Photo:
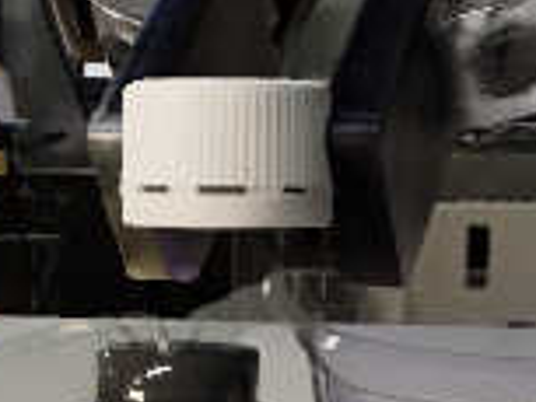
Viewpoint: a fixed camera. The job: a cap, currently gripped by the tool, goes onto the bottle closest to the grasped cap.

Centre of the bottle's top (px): x=177, y=349
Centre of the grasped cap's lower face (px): x=227, y=223
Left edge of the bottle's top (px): x=95, y=348
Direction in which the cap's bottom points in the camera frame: [0.00, 0.97, 0.22]
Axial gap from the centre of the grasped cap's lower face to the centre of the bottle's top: 12 mm
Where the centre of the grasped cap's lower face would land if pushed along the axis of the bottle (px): x=226, y=339

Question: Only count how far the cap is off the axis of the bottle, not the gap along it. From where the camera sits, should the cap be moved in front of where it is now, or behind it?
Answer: in front

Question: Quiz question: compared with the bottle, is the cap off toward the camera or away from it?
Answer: Away from it
